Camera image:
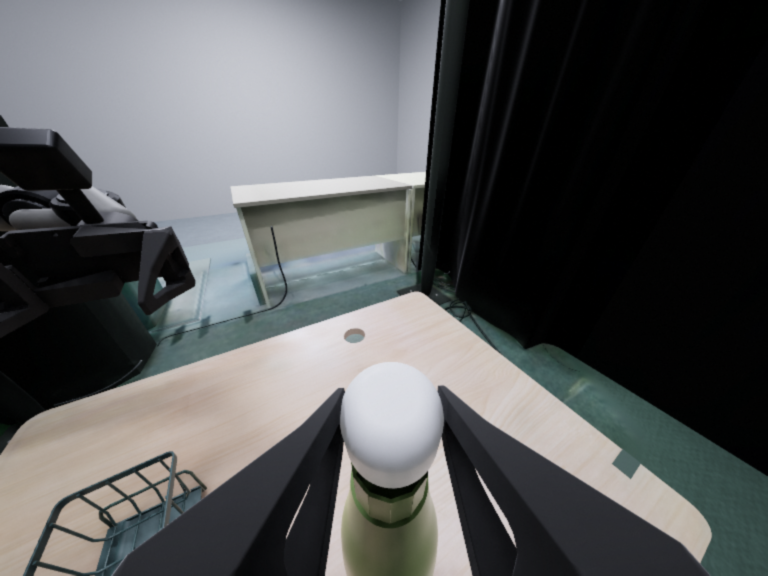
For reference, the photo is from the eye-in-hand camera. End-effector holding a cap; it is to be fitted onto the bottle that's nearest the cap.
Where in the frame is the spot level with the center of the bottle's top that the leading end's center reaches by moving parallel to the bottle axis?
(391, 439)

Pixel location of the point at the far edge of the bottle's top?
(390, 413)

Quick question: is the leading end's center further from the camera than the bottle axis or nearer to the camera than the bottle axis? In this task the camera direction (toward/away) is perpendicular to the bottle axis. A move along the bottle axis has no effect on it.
Further

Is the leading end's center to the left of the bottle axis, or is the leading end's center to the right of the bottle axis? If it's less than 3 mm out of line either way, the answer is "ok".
ok

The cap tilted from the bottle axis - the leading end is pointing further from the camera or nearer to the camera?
Further

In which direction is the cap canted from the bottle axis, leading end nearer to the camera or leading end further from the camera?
Further

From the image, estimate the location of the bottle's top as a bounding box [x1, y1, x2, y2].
[349, 413, 429, 502]

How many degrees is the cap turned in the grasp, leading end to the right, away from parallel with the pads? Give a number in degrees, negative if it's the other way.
-1

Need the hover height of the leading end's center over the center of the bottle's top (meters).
0.0089 m

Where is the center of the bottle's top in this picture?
(389, 452)

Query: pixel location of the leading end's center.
(391, 430)

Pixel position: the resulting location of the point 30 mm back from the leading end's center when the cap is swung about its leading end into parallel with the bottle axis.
(392, 390)

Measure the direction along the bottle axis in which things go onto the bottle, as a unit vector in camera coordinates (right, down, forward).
[0.00, 0.85, 0.53]
